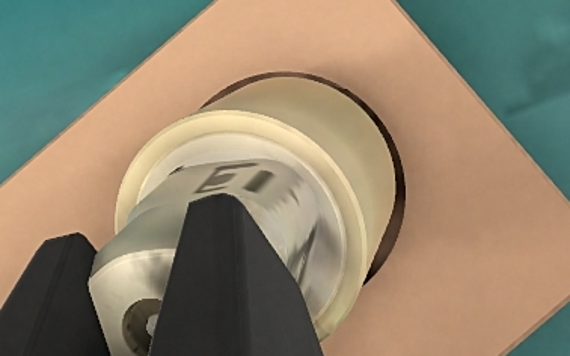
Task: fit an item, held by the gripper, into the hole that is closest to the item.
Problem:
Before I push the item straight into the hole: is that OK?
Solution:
Not yet. Tilt the item's rear end 7° to the right and 16° toward the top of the picture, pivoting on its leading end. Shift the item 2 mm to the left and 1 mm toward the bottom of the picture. Then guide it straight in.
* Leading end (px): (294, 177)
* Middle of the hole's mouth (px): (285, 191)
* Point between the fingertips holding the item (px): (170, 258)
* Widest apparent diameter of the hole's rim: 242 px
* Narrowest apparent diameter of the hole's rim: 235 px
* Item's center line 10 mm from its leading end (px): (267, 207)
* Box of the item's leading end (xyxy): [196, 75, 396, 276]
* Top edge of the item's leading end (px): (287, 74)
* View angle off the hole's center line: 8°
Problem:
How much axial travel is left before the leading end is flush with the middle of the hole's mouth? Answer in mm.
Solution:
Hard to tell when looking along the axis: about 0 to 13 mm. A look from the side would help.
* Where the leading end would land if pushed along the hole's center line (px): (301, 177)
